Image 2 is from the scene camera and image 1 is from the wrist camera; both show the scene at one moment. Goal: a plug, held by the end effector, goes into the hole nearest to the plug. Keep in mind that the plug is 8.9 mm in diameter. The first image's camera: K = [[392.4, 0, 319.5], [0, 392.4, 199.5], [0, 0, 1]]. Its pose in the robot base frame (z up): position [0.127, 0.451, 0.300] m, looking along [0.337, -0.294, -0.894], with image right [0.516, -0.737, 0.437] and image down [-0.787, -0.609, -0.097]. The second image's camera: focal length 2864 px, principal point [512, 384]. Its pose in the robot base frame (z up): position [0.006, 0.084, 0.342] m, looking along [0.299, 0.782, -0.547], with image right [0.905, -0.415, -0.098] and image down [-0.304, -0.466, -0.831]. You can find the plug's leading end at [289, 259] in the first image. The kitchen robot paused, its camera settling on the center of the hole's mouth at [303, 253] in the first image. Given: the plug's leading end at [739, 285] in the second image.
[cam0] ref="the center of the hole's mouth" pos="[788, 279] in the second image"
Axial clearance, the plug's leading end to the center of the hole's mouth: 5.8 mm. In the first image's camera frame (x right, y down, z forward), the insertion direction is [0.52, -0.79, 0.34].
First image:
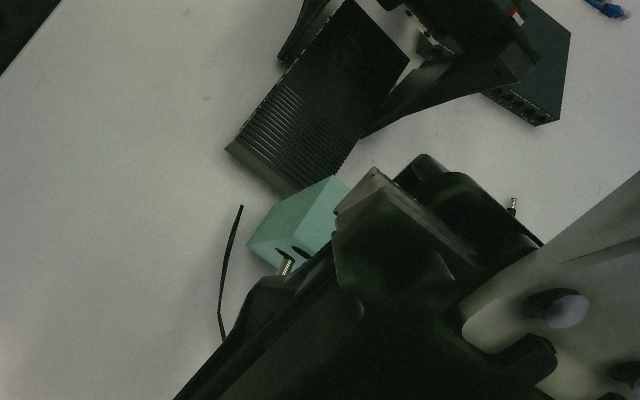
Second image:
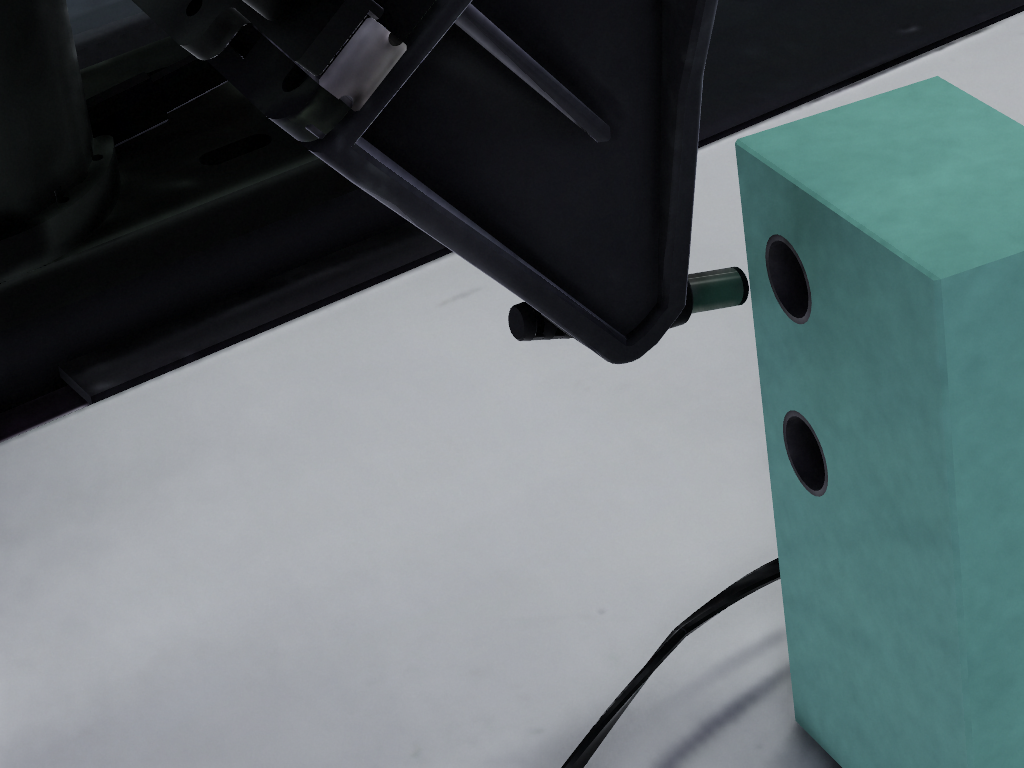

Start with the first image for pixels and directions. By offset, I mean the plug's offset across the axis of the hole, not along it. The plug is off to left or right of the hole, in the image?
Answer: Left

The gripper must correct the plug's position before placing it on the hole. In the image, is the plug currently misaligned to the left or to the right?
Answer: To the left

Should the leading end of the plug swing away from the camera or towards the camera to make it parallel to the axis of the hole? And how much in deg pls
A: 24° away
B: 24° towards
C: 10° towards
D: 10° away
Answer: C

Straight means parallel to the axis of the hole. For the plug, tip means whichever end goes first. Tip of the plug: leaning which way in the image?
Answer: Left

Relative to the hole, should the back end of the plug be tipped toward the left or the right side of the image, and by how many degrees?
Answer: Toward the left side, 8 degrees

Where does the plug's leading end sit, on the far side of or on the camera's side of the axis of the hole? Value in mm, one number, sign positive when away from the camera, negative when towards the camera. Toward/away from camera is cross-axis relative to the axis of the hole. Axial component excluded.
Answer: -0.4
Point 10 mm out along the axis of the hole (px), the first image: [291, 272]
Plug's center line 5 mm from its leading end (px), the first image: [285, 269]
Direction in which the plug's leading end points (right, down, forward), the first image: [0.36, -0.79, 0.49]
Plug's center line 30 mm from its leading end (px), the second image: [554, 316]
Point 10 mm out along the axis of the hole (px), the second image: [725, 300]
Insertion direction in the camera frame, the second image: [0.90, -0.30, 0.30]
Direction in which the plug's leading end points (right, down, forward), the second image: [0.87, -0.16, 0.46]
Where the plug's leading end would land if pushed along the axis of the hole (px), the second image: [775, 273]
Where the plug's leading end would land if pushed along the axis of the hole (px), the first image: [296, 249]
